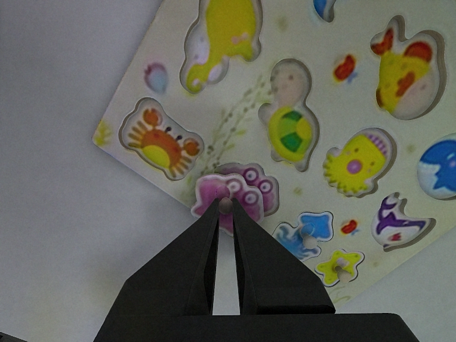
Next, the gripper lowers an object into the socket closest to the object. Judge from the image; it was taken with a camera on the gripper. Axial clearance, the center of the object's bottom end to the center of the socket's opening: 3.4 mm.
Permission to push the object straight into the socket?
Not yet. Shift the object 16 mm right and 4 mm closer to the camera. Then guide it straight in.
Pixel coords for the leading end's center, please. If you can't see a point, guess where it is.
[228, 202]
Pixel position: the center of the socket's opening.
[245, 193]
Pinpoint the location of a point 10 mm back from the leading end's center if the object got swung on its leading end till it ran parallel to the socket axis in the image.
[228, 209]
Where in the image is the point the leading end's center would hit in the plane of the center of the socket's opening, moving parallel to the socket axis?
[228, 200]
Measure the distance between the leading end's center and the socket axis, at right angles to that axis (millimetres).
17
